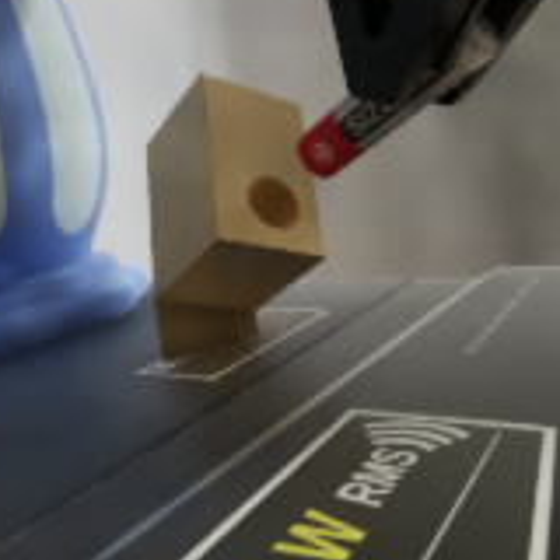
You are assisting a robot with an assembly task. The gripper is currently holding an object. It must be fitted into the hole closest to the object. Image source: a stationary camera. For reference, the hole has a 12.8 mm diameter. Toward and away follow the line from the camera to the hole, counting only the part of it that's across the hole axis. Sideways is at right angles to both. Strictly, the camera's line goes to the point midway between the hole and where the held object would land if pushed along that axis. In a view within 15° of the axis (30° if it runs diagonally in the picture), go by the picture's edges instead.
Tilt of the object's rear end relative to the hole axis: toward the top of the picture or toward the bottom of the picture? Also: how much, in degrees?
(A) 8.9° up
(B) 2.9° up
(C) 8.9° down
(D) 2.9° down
D
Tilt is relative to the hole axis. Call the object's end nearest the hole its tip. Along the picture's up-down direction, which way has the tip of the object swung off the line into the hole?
Upward
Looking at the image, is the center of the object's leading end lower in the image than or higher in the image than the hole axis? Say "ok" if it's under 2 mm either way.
ok
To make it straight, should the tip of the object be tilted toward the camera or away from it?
The tip should be tilted 2.2° toward the camera.
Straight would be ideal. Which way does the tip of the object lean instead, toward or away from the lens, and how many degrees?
Away from the lens, 2.2°
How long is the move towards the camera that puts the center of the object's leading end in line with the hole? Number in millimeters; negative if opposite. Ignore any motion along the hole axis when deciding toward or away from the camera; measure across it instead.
3
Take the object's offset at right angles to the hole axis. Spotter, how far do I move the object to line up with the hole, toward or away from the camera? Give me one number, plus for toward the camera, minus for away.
+3 mm
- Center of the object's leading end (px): [313, 159]
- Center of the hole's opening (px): [274, 202]
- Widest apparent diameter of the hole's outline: 60 px
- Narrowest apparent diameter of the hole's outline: 42 px
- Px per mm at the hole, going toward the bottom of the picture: 4.7
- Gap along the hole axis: 14 mm
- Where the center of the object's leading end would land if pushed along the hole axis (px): [277, 193]
